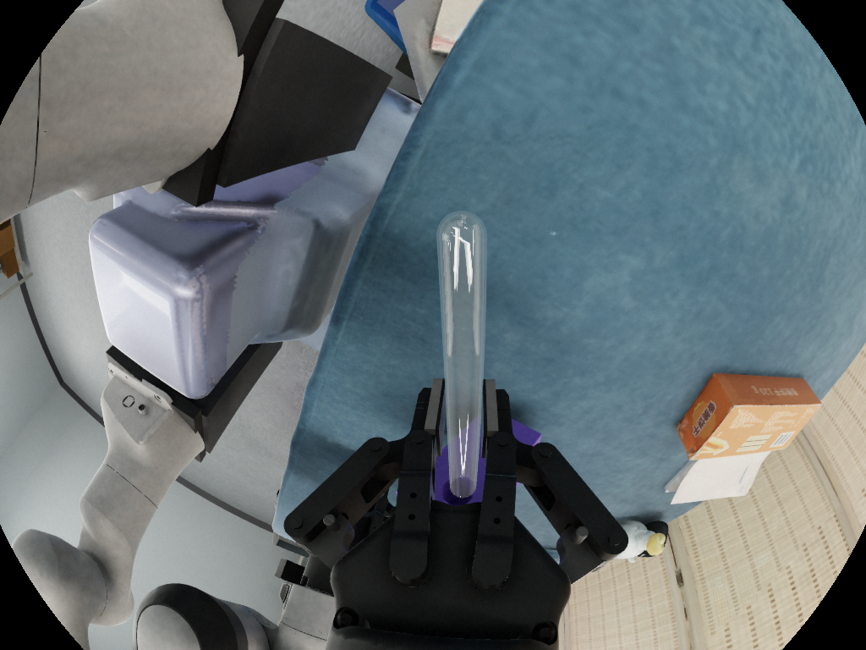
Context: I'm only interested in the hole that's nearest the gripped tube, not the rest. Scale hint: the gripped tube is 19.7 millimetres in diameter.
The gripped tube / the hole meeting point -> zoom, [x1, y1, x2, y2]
[410, 420, 510, 520]
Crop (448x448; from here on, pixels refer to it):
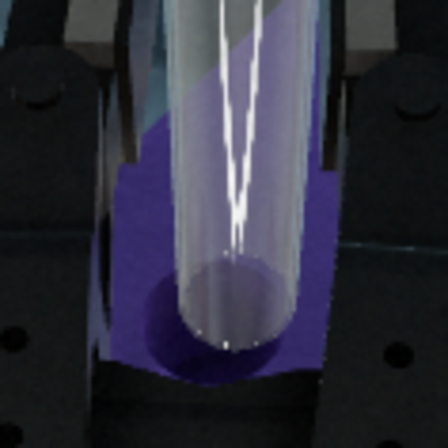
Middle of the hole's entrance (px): (213, 321)
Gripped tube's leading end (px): (237, 300)
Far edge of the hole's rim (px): (213, 260)
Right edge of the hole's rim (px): (287, 318)
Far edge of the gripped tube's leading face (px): (236, 252)
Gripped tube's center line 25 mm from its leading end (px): (238, 225)
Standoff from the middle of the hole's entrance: 6.3 mm
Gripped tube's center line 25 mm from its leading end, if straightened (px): (237, 226)
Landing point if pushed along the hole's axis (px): (237, 317)
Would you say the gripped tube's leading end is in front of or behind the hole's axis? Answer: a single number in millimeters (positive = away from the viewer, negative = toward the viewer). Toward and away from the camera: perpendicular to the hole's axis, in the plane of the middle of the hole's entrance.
0.6
